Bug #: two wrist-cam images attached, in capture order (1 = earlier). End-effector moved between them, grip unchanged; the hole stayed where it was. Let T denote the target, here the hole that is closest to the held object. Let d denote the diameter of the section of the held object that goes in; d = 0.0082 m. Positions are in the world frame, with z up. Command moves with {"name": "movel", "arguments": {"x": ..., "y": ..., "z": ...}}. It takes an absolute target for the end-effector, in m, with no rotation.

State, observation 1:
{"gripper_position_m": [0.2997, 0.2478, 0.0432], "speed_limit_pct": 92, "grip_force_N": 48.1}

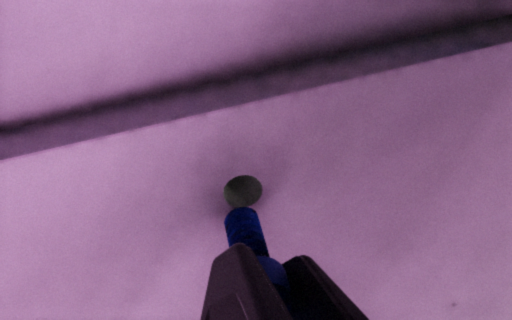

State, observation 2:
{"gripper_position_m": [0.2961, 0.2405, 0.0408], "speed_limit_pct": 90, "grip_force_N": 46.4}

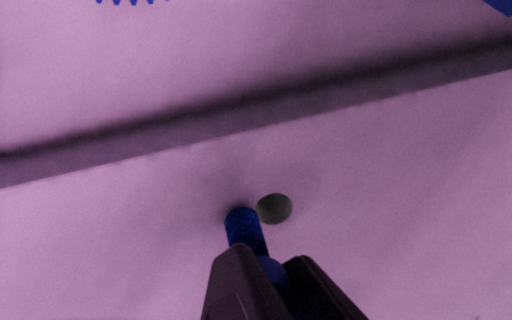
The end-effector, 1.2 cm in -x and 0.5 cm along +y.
{"name": "movel", "arguments": {"x": 0.2841, "y": 0.2455, "z": 0.0408}}
